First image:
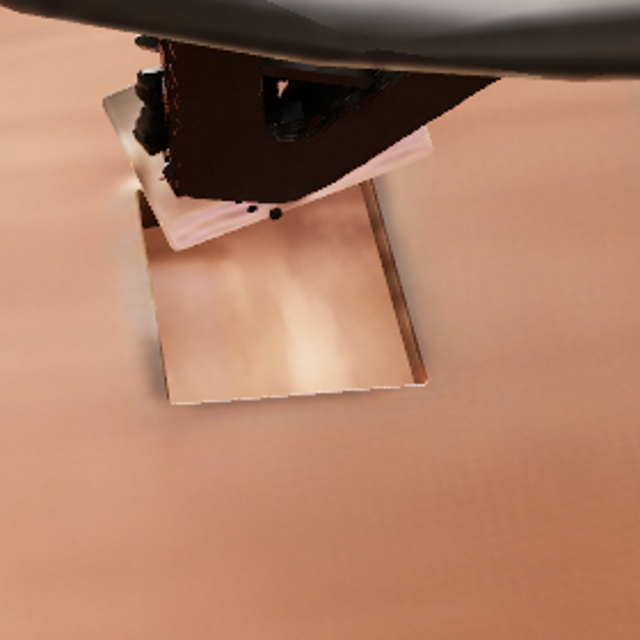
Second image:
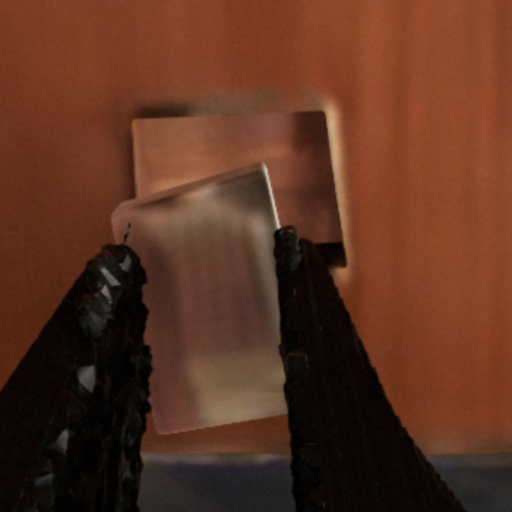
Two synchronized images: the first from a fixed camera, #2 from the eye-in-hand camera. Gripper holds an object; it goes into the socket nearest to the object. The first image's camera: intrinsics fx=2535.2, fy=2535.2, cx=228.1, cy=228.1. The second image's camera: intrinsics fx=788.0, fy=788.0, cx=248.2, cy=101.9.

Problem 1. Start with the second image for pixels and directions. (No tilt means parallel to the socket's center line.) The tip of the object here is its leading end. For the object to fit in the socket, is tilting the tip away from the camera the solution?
No

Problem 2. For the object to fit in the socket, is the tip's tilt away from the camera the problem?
Yes

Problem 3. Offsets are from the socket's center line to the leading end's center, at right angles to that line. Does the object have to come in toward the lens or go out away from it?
in
